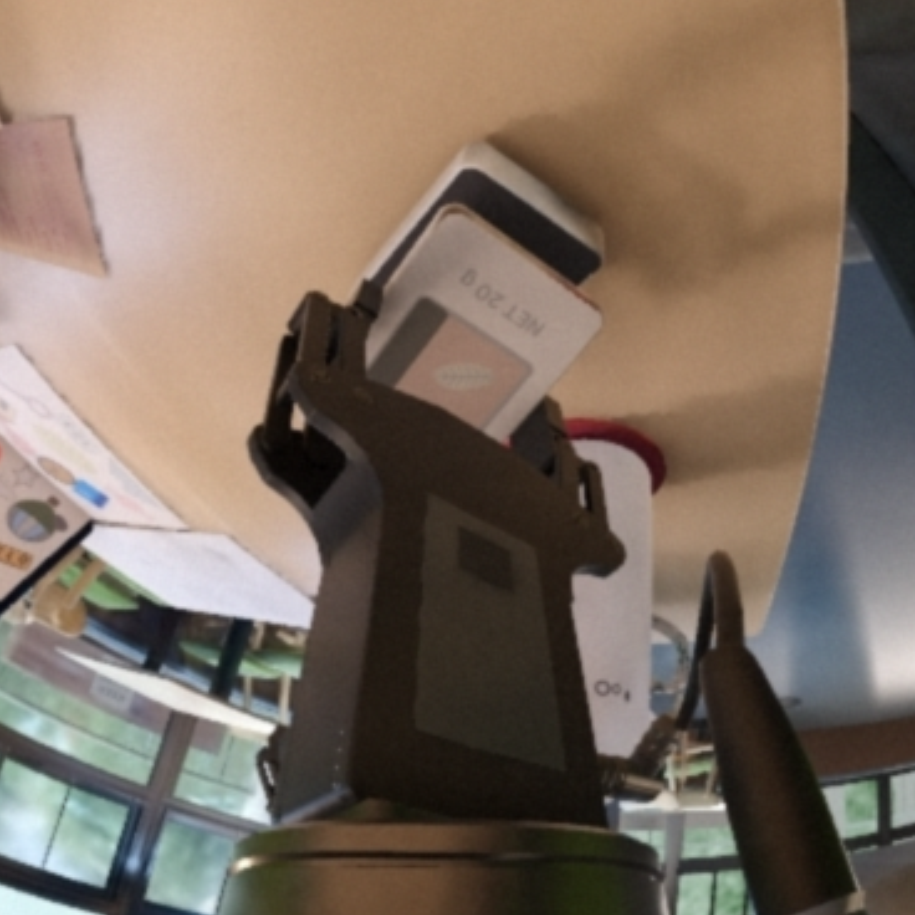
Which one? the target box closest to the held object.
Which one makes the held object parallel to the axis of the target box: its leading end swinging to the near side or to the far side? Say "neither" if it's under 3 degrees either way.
near side

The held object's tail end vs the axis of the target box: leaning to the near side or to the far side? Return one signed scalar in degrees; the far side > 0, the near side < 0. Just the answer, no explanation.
-23.7

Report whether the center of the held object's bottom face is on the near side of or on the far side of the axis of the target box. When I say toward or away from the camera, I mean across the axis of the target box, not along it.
far side

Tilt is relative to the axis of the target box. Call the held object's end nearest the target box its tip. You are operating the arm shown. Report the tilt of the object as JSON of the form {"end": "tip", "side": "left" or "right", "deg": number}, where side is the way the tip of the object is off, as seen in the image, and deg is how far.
{"end": "tip", "side": "left", "deg": 6.2}
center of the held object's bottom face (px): [447, 360]
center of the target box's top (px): [463, 290]
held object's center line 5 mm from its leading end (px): [448, 366]
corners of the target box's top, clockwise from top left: [467, 157], [612, 260], [460, 388], [336, 316]
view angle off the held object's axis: 25.3 degrees
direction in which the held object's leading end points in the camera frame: [-0.02, -0.35, 0.94]
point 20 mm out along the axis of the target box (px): [454, 330]
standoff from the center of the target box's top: 28.0 mm
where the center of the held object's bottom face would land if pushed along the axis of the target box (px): [460, 303]
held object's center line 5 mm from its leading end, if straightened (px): [445, 371]
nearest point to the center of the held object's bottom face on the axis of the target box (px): [450, 347]
